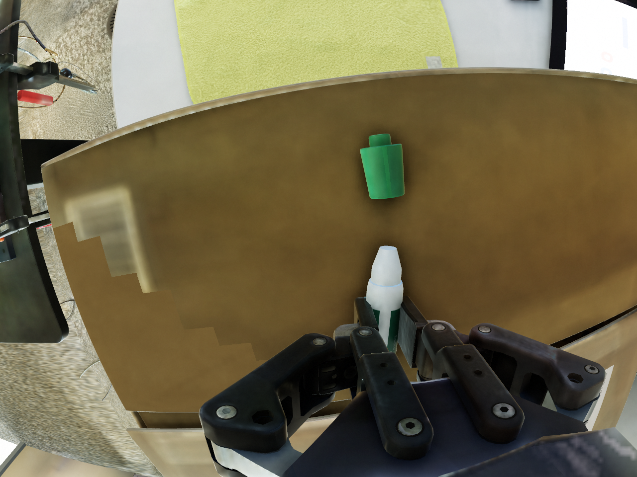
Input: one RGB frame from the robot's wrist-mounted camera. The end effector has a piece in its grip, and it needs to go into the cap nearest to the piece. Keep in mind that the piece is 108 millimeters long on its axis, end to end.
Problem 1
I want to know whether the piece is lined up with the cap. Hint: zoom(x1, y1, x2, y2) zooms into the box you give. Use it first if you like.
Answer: zoom(290, 170, 490, 370)
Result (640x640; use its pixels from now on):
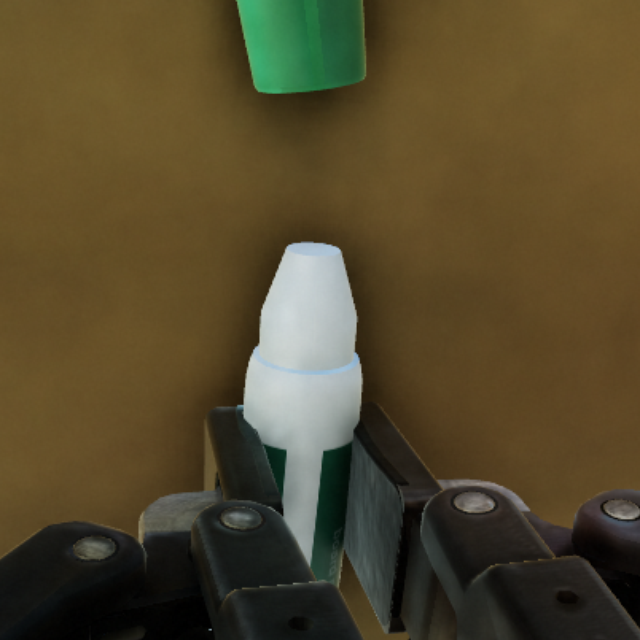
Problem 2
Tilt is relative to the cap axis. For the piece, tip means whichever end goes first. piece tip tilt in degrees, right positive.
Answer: 9
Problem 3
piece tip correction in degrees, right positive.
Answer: -9
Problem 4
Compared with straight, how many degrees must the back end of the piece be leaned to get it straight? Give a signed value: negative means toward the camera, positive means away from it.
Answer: +2°
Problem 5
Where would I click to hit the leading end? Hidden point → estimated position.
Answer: (313, 249)
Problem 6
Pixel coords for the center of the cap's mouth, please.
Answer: (310, 83)
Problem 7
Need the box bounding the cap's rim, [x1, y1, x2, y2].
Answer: [260, 74, 360, 92]
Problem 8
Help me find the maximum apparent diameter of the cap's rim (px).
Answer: 101 px
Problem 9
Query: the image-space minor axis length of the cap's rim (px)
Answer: 14 px
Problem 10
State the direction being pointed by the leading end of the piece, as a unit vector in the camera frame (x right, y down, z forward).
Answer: [0.01, -0.97, -0.23]
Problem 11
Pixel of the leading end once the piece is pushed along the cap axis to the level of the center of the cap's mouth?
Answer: (295, 87)
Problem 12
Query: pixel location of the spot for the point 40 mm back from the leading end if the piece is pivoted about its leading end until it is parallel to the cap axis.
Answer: (333, 488)
